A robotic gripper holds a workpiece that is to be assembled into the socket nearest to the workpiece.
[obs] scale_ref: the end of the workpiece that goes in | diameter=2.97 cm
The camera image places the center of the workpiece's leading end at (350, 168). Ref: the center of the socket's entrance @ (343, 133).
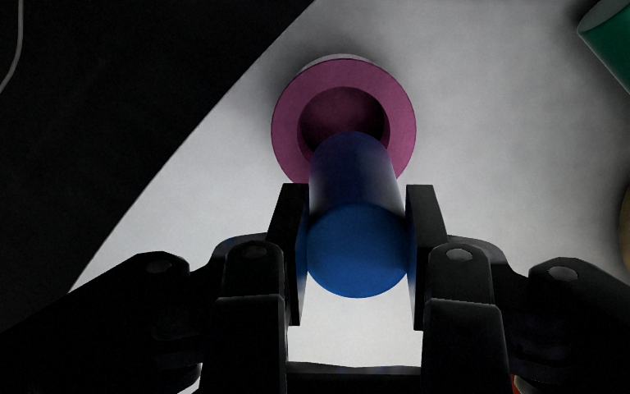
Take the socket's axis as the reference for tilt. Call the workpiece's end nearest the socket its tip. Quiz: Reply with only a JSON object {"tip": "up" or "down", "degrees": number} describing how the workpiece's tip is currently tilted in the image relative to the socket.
{"tip": "up", "degrees": 8}

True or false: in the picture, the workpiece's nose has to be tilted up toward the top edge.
False

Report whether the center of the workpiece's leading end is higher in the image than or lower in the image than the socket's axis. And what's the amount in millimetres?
12.4 mm lower

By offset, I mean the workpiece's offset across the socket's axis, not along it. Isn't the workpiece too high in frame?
No

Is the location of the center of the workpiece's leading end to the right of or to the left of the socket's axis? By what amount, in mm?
2.7 mm right

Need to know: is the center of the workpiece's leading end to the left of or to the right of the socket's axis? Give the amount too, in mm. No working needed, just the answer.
2.7 mm right

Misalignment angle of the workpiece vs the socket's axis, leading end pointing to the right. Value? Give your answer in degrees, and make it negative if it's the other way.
0
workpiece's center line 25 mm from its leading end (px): (352, 197)
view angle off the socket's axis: 10 degrees
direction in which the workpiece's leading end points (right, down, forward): [0.03, -0.41, 0.91]
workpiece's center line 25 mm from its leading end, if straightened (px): (353, 186)
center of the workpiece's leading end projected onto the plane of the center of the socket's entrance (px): (350, 166)
